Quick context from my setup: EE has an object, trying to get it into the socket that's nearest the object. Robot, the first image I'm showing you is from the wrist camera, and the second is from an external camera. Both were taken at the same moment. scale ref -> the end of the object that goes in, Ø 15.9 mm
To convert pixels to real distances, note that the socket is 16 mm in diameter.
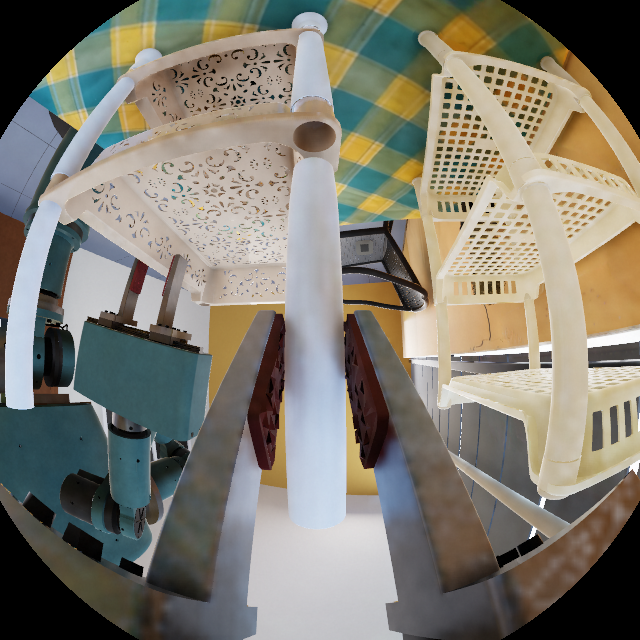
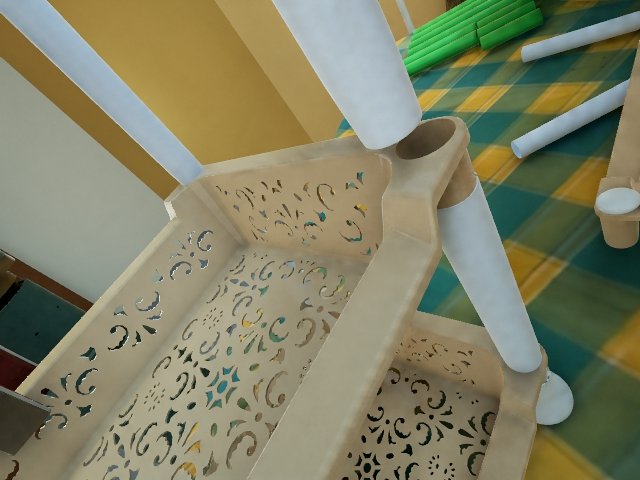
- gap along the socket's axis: 10.2 mm

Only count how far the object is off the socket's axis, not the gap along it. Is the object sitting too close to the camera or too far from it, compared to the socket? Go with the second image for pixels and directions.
Too close

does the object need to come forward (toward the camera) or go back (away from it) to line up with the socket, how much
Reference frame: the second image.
back, 6.7 mm
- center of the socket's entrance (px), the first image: (314, 137)

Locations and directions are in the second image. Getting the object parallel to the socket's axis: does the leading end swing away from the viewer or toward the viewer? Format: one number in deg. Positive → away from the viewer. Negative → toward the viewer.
1
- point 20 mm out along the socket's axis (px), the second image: (392, 70)
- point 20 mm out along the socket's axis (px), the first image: (314, 173)
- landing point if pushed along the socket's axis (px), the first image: (313, 153)
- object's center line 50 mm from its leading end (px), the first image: (313, 294)
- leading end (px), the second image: (392, 129)
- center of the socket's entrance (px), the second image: (424, 139)
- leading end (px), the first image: (313, 170)
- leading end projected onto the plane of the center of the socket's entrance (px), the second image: (409, 161)
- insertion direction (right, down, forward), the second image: [0.54, 0.64, 0.55]

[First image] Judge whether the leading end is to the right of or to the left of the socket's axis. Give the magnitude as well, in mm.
left, 0.5 mm
